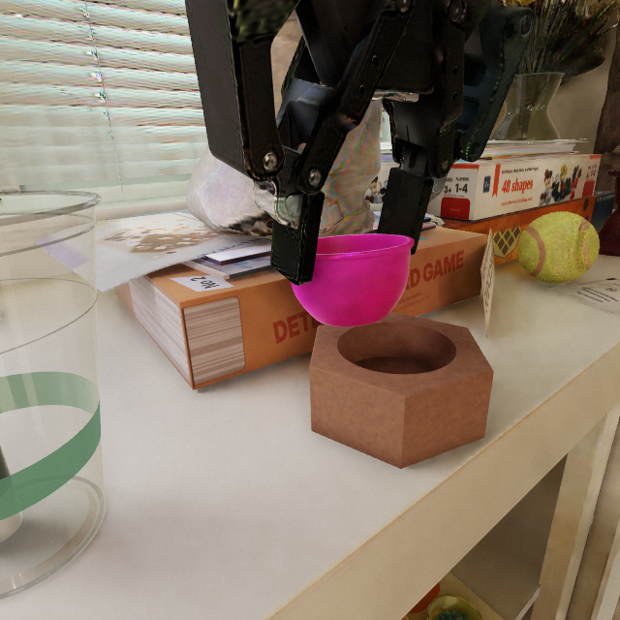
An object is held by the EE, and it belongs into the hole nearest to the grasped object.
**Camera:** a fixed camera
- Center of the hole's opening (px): (395, 344)
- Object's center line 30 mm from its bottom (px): (347, 253)
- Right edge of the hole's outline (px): (455, 347)
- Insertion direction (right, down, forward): [0.03, 0.93, 0.36]
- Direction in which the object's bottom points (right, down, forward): [0.08, 0.96, 0.28]
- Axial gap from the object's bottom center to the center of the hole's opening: 14 mm
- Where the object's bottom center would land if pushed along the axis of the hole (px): (350, 342)
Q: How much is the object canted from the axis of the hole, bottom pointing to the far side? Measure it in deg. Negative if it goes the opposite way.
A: -4
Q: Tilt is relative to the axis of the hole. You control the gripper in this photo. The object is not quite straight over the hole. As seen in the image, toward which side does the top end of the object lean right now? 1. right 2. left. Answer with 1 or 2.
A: 2
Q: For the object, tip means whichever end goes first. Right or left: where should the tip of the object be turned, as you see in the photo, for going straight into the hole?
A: left
